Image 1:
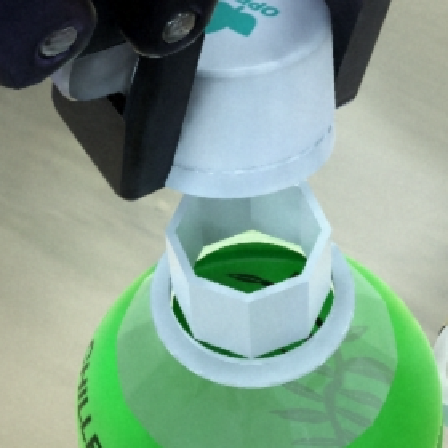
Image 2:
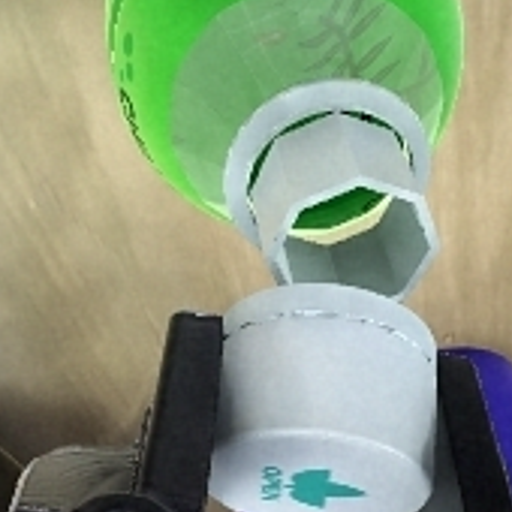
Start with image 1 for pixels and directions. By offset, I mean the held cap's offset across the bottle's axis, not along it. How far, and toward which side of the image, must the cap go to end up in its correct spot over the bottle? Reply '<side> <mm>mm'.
right 1mm
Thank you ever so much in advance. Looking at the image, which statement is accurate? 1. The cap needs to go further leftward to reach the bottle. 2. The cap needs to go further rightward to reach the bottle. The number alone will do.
2
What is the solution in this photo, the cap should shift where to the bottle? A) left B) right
B
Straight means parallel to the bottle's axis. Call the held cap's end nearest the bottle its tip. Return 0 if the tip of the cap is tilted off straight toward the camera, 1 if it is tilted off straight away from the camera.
0
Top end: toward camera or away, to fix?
toward
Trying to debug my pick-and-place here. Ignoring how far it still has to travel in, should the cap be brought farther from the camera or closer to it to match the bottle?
Closer
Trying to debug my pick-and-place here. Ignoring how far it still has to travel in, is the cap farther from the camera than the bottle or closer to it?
Farther
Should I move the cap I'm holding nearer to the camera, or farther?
I should move it nearer.
